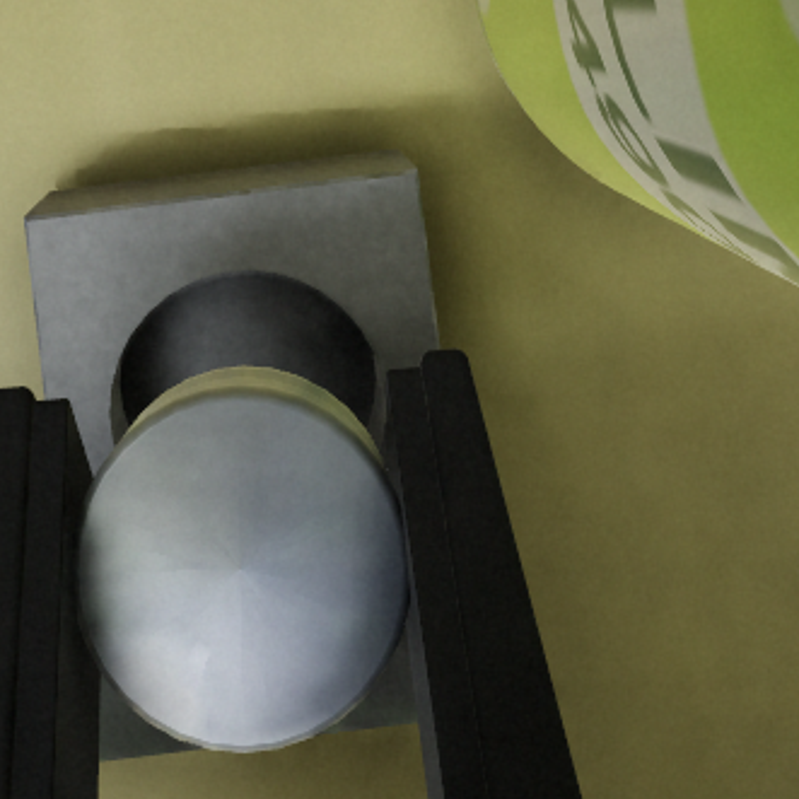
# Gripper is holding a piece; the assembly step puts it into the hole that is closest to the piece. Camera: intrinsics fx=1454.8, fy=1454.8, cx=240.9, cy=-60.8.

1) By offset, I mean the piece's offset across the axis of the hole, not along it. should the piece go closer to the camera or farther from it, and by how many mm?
closer to the camera, 4.0 mm
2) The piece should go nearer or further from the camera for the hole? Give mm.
Nearer, 4.0 mm.
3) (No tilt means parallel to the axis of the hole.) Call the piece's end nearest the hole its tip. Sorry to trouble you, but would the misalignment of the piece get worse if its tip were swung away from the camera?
Yes
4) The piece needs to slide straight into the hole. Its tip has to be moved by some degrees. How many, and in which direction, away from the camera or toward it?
9 degrees, toward the camera.
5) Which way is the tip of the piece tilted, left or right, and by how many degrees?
Right, 2 degrees
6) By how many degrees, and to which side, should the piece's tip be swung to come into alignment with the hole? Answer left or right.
2 degrees, left
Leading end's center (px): (247,517)
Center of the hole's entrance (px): (247,409)
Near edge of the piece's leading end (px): (248,364)
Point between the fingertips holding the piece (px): (236,441)
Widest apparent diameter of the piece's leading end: 311 px
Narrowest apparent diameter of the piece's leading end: 291 px
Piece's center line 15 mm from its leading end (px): (243,550)
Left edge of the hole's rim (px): (109,409)
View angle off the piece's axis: 11°
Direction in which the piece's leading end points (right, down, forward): [0.03, 0.19, 0.98]
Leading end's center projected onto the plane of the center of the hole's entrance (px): (247,445)
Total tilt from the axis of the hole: 9°
